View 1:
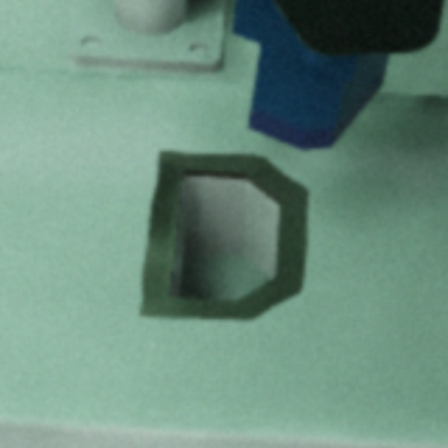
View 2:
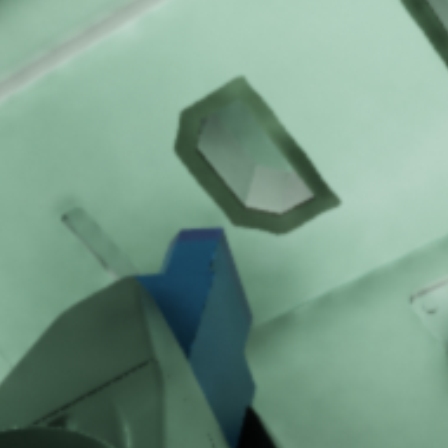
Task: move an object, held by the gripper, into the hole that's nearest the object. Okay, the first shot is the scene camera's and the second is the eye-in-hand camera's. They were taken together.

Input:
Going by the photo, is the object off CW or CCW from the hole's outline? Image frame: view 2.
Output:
It's off 21° CW.
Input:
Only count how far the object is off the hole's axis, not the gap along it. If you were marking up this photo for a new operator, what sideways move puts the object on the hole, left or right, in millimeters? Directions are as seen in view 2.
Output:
Right, 0.6 mm
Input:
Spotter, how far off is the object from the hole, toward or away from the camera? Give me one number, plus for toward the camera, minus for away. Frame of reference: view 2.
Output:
-10.4 mm
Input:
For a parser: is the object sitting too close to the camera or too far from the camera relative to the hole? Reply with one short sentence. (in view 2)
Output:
It is too far from the camera.
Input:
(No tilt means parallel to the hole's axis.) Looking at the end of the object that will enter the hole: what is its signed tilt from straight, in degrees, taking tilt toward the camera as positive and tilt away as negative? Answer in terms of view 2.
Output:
7°
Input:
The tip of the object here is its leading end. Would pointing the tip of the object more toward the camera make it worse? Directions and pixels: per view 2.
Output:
Yes
